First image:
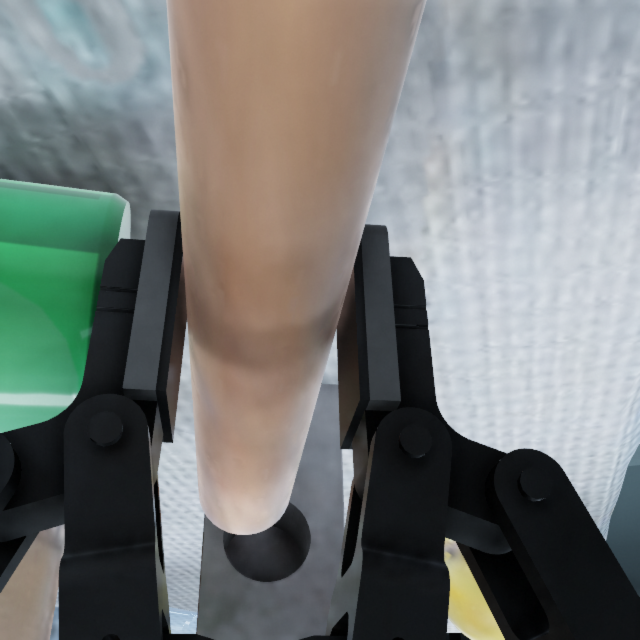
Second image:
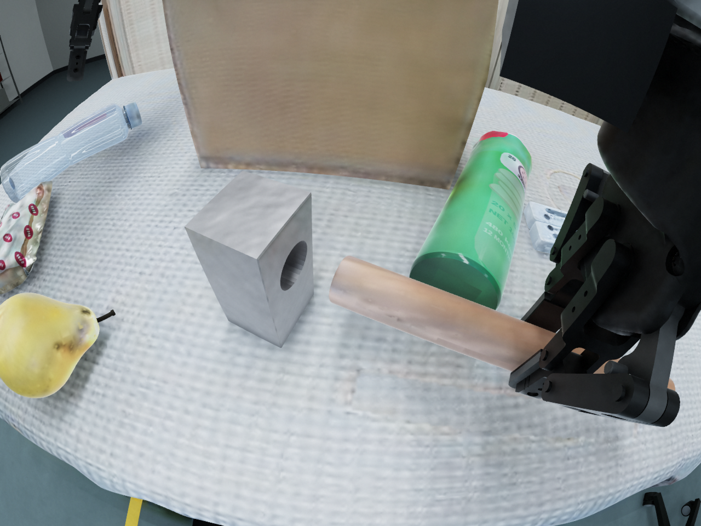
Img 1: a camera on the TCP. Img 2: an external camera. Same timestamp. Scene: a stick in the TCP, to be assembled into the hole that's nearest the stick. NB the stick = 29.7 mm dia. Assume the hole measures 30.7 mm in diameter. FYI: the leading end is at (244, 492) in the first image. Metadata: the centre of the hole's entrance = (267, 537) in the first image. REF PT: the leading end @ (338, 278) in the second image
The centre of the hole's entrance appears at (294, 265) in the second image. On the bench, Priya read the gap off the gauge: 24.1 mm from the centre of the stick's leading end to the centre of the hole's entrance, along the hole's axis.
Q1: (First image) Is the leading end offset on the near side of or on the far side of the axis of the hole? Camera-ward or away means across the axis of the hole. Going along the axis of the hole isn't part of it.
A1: far side
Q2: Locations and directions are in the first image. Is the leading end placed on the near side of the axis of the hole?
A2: no
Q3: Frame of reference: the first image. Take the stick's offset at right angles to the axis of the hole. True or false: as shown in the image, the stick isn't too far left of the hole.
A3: False
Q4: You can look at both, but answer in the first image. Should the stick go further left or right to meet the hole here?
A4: right
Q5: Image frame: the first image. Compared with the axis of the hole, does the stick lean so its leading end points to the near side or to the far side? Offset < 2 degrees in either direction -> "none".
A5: none
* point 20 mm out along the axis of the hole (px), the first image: (270, 520)
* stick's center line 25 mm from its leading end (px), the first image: (247, 466)
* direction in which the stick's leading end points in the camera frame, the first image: [-0.12, 0.51, 0.85]
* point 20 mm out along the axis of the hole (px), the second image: (325, 279)
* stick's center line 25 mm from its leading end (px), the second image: (378, 293)
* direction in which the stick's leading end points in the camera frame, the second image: [-0.91, -0.35, 0.22]
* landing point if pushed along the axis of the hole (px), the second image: (302, 263)
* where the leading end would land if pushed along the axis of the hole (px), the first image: (242, 514)
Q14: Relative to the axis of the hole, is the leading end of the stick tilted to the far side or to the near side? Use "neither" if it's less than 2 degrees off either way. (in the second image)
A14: neither
